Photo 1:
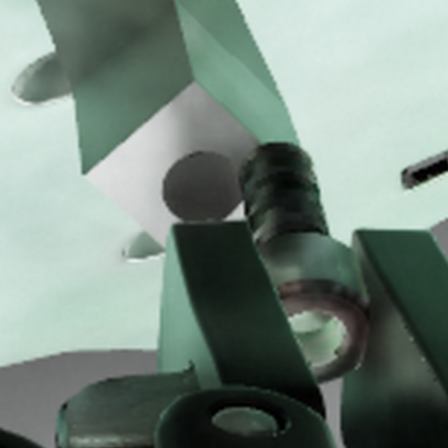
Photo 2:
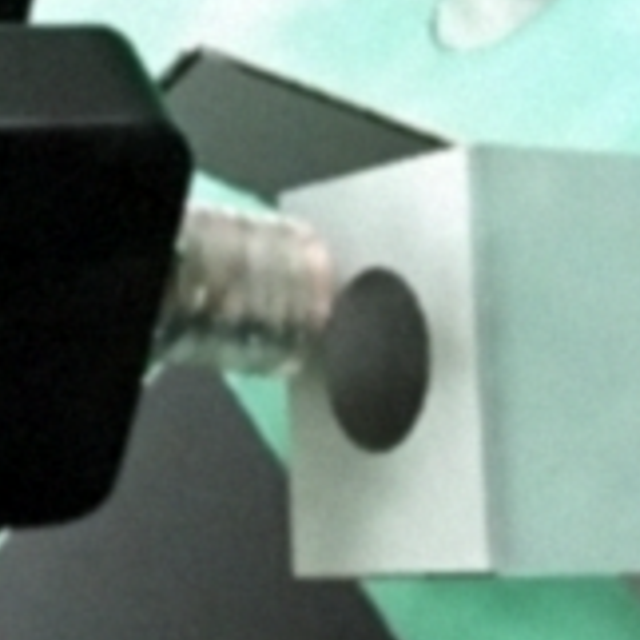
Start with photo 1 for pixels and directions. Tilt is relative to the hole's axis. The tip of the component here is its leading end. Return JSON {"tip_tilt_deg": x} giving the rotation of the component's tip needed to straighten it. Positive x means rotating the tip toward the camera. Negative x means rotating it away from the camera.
{"tip_tilt_deg": -8}
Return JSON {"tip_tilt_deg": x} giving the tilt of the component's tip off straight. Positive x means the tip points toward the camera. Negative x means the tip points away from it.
{"tip_tilt_deg": 8}
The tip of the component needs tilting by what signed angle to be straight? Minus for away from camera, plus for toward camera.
-8°
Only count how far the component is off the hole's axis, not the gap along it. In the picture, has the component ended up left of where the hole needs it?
No
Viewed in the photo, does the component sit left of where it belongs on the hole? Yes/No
No
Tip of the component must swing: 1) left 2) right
1
